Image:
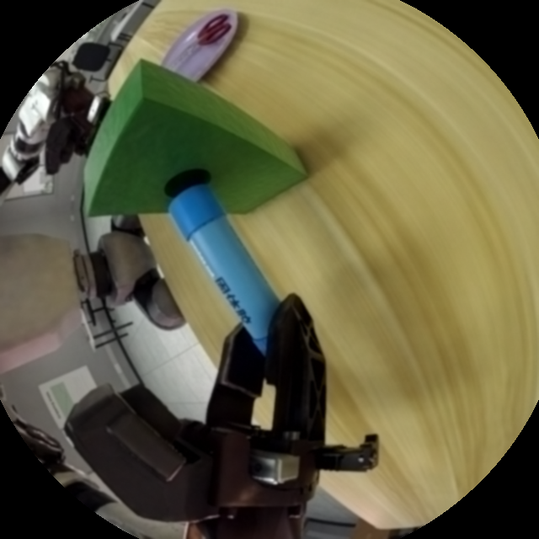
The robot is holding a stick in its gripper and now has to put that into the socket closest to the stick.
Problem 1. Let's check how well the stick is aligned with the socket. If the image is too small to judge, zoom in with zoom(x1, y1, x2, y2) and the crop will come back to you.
zoom(60, 130, 300, 370)
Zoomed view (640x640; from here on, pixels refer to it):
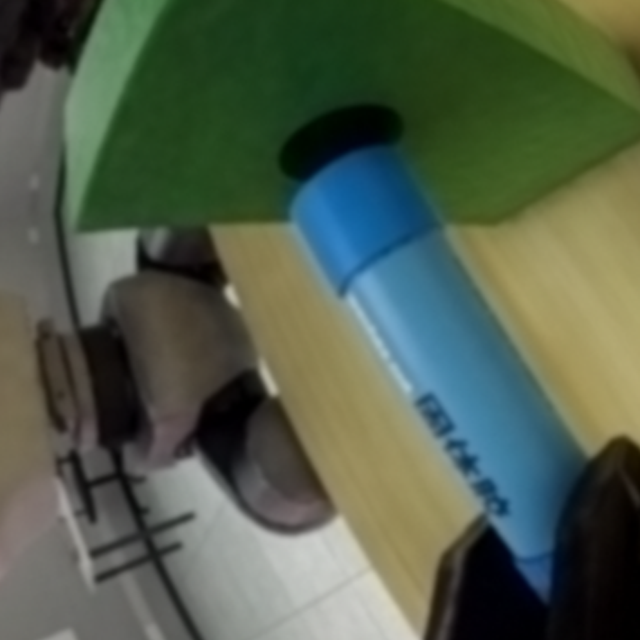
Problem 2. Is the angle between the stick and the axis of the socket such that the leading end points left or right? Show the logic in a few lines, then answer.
Leading end at [344, 185]
50 mm back along its center line: [469, 385]
If it were straight, that would be at [423, 409]
The difference has a component of 51.7 px right
At about 5.04 px/mm, that's 51.7 / 5.04 = 10.3 mm
Its back end leans asin(10.3 / 50) = 12° that way, so its leading end points left
=> Left
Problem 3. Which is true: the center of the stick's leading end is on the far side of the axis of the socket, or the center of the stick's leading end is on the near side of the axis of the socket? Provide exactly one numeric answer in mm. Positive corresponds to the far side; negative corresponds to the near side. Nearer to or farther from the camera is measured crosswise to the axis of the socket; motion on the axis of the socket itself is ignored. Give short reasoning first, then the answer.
Leading end at [344, 185], socket at [341, 145]
Gap along the axis ≈ 7.5 mm
Pushed straight in, it lands at [335, 156]
Its miss has a component of 7.8 px to the far side
Scale that way ≈ 2.28 px/mm
Offset = 7.8 / 2.28 = 3.4 mm
=> 3.4
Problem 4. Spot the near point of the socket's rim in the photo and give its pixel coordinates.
[331, 110]
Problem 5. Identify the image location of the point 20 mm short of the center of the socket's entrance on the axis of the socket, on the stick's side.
[367, 227]
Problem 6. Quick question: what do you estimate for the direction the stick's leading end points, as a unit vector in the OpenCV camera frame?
[-0.54, -0.84, -0.10]
